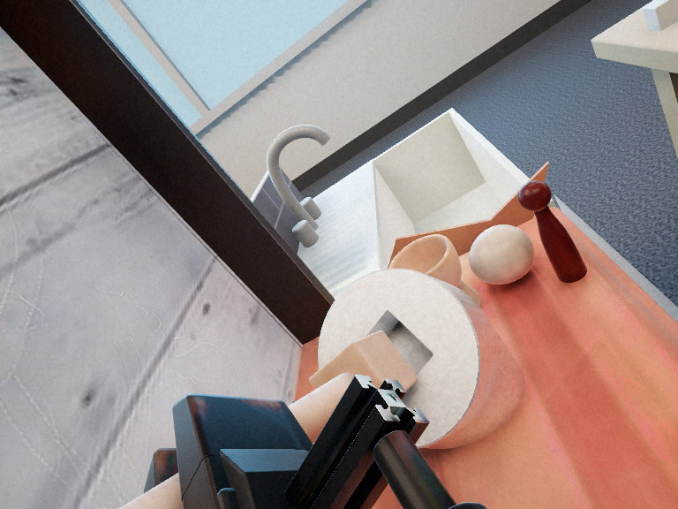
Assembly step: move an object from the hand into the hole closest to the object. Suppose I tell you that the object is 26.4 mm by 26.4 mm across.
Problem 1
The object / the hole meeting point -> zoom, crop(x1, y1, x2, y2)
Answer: crop(220, 229, 500, 509)
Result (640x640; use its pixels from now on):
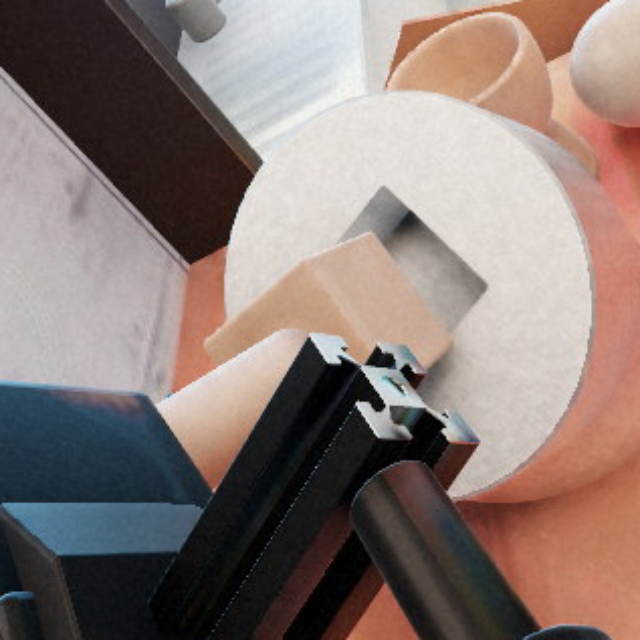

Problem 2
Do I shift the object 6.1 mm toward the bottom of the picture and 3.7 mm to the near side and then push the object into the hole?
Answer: No. That move goes the wrong way. Swing the object's rear end 10° toward the top of the picture and 4° to the far side, pivoting on its leading end. Turn it 13° counterclockwise, as seen from its rear end. Shift the object 6.1 mm toward the top of the picture and 3.7 mm to the near side. Then push it straight in.
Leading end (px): (364, 322)
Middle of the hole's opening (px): (389, 288)
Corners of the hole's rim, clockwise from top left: (383, 183), (490, 285), (395, 399), (298, 291)
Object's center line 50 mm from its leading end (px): (247, 398)
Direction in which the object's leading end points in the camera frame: [0.44, 0.01, 0.90]
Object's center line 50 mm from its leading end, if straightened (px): (221, 339)
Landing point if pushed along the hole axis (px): (375, 321)
